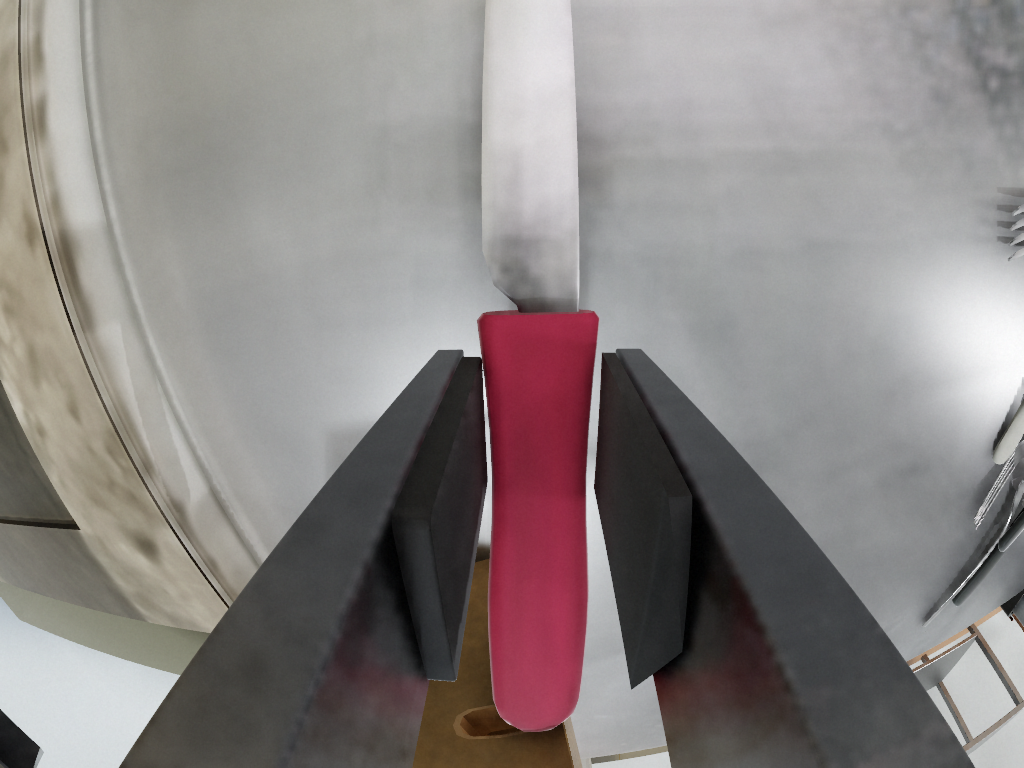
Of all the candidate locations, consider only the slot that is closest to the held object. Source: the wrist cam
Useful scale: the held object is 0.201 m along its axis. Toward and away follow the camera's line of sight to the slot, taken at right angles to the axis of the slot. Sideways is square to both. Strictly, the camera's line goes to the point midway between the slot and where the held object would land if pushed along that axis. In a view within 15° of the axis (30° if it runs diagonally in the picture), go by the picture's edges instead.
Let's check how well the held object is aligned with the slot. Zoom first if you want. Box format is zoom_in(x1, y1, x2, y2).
zoom_in(280, 318, 730, 768)
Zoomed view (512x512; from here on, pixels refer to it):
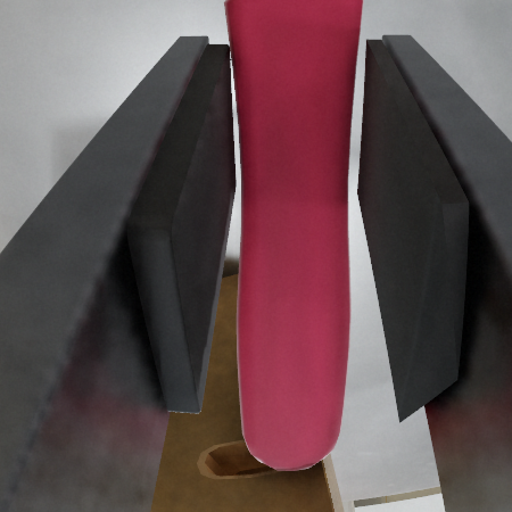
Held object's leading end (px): (291, 462)
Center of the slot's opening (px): (249, 457)
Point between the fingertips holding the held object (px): (295, 117)
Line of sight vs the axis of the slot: 29°
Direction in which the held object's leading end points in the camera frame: [0.02, 0.96, 0.28]
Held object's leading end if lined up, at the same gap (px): (245, 452)
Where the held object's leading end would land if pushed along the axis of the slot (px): (294, 468)
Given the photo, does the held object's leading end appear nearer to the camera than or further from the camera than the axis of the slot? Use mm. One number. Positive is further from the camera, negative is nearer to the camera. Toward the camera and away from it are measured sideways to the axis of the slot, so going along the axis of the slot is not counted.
-9.0
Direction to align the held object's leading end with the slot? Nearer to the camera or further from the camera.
Further
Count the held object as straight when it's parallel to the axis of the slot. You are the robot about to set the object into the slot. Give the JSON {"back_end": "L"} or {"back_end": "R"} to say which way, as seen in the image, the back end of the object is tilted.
{"back_end": "R"}
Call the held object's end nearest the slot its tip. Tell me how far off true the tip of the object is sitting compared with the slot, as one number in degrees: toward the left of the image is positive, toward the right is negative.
17°
